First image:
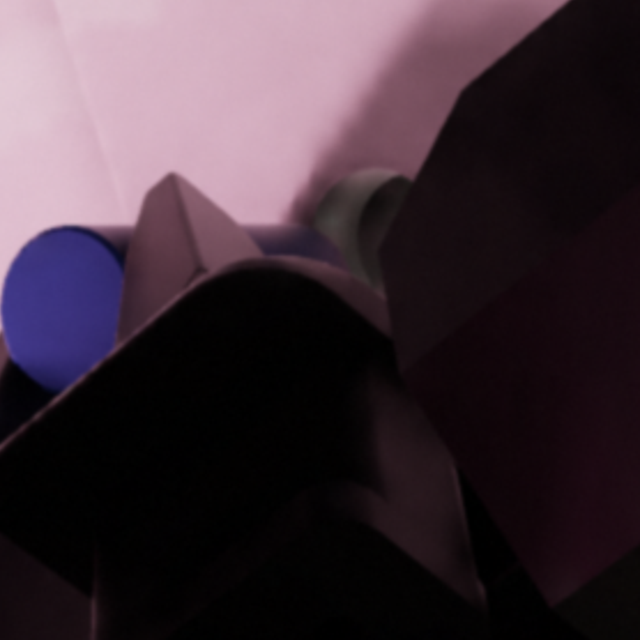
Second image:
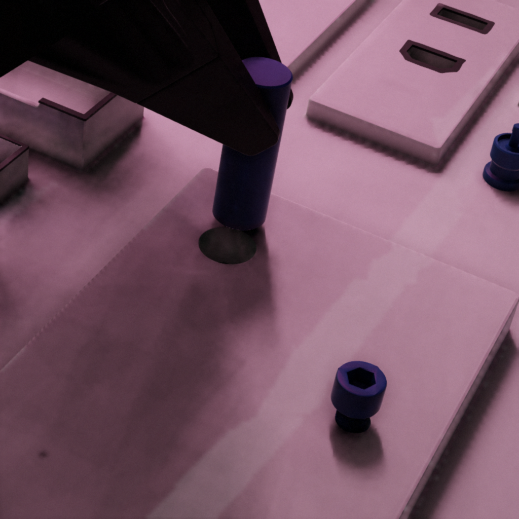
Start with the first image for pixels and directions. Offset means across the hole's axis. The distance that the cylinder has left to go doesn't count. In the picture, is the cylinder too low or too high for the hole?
It's too low in the picture.

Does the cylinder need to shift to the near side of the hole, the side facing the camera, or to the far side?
near

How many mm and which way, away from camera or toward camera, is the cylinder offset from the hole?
9.5 mm away from the camera.
